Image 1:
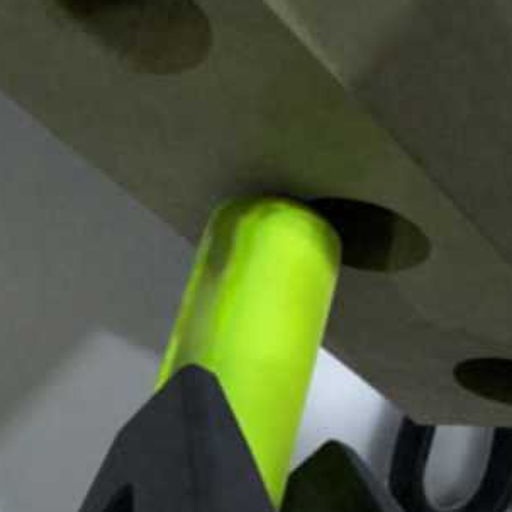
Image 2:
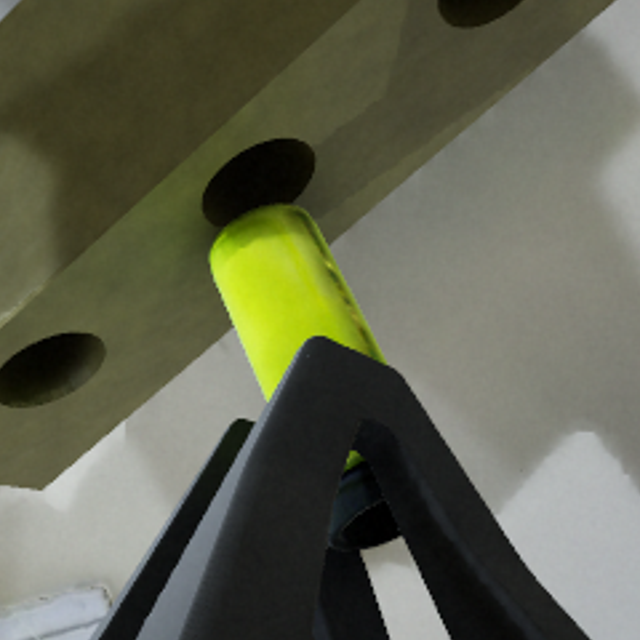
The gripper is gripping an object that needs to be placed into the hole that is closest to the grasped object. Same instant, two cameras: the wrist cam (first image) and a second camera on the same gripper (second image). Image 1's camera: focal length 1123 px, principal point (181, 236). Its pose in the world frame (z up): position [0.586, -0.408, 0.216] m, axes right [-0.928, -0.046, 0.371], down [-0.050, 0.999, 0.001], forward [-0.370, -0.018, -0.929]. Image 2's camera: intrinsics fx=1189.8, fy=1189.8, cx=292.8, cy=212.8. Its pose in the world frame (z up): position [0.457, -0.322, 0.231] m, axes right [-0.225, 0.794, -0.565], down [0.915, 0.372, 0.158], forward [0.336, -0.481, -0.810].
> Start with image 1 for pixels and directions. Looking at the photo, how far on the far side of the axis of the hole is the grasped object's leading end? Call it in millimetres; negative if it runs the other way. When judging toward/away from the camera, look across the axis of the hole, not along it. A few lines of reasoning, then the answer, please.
Image 1: leading end at (277, 230), hole at (357, 236)
Image 2: leading end at (259, 237), hole at (259, 184)
Let g be the gap along the axis, d the offset away from image 1's camera, and s the offset to the right in image 1
s ≈ -9.9 mm
In image 1 it looks 1.7 mm out along the axis: 0.89 g + 0.46 d + 0.02 s = 1.7
In image 2 it looks -4.3 mm across the axis (right is positive): 0.91 d + 0.42 s = -4.3
Solving: g = 2.2 mm, d = -0.2 mm
Answer: -0.2
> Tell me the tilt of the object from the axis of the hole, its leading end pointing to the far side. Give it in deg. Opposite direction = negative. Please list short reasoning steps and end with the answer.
Leading end at (277, 230)
20 mm back along its center line: (237, 369)
If it were straight, that would be at (235, 375)
The difference has a component of 5.4 px to the near side
At about 2.78 px/mm, that's 5.4 / 2.78 = 1.9 mm
Its tail end leans asin(1.9 / 20) = 5° that way, so its leading end points to the far side
Answer: +5
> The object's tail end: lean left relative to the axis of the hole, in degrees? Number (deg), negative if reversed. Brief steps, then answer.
Leading end at (277, 230)
20 mm back along its center line: (237, 369)
If it were straight, that would be at (235, 375)
The difference has a component of 0.3 px right
At about 8.45 px/mm, that's 0.3 / 8.45 = 0.0 mm
Its tail end leans asin(0.0 / 20) = 0° that way
Answer: 0
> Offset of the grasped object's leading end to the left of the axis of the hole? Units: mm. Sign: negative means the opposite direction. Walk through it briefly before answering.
Leading end at (277, 230), hole at (357, 236)
Gap along the axis ≈ 2.2 mm
Pushed straight in, it lands at (281, 215)
Its miss has a component of 78.4 px left
Scale that way ≈ 7.92 px/mm
Offset = 78.4 / 7.92 = 9.9 mm
Answer: +9.9
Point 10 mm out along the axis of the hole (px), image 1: (339, 306)
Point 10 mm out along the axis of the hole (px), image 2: (290, 234)
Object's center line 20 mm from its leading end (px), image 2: (308, 343)
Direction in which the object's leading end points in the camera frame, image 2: [-0.37, -0.74, 0.56]
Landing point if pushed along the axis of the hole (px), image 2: (252, 227)
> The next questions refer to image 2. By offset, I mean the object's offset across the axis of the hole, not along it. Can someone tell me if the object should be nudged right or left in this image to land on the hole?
It should be nudged right.
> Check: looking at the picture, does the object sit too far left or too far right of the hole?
Too far left
